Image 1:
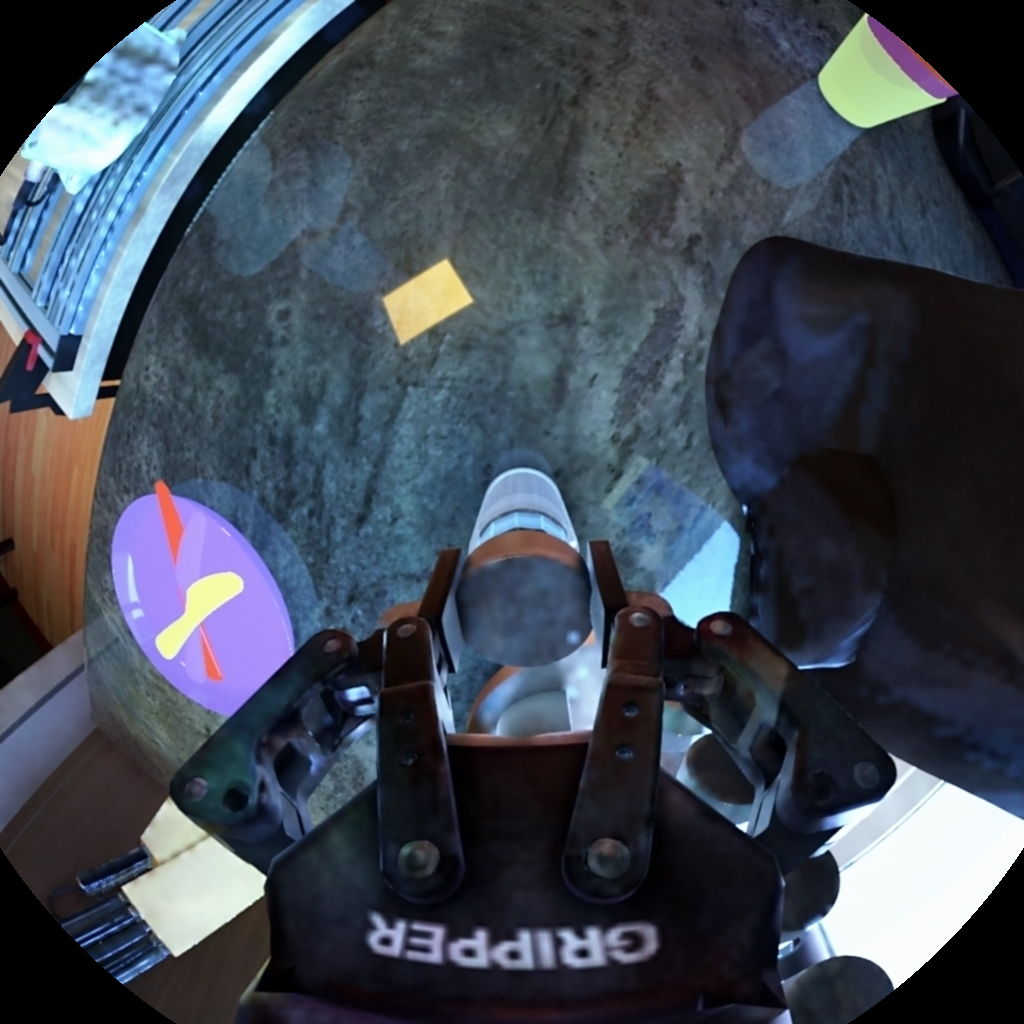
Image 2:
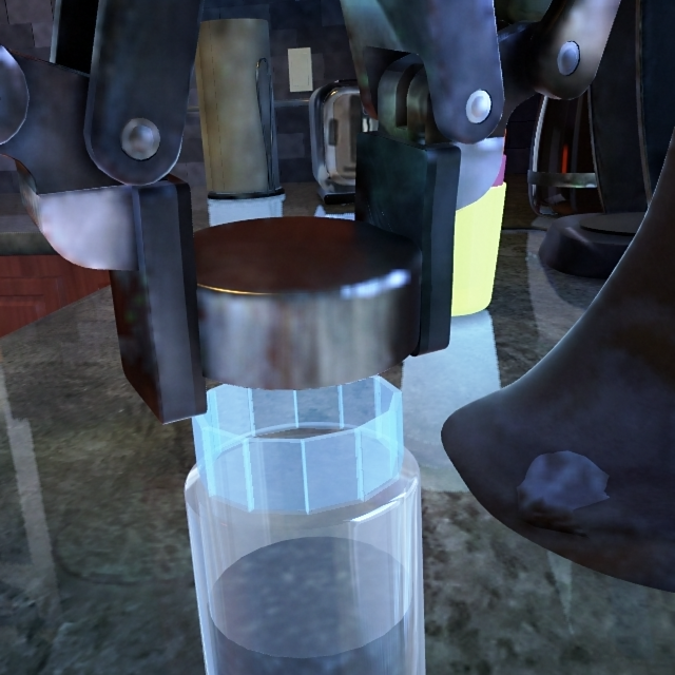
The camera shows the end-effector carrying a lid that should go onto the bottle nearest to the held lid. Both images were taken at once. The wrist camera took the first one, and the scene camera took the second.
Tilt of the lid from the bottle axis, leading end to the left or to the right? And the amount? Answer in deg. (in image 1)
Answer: right, 1°

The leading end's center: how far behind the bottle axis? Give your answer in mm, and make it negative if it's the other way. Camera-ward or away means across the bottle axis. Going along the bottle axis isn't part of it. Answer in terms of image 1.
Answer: +0.1

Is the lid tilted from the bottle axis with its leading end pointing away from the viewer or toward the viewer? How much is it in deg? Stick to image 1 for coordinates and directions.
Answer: toward, 8°

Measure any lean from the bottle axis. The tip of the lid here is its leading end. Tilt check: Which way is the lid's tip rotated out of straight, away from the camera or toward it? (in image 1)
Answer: The tip is rotated 8° toward the camera.

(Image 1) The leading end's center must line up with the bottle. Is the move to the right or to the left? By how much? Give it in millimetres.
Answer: left, 0.2 mm

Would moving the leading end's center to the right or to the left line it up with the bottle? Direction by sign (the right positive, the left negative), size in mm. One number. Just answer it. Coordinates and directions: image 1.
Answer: -0.2
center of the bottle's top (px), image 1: (524, 572)
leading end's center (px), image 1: (525, 588)
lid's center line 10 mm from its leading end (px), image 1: (524, 606)
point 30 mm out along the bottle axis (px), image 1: (524, 616)
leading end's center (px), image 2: (294, 335)
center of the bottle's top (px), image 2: (297, 400)
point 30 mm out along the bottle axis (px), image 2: (285, 230)
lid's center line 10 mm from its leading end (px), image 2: (292, 280)
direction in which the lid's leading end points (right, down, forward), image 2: [0.01, 0.92, 0.40]
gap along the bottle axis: 11.9 mm
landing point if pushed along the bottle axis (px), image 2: (298, 400)
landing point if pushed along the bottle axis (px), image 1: (524, 572)
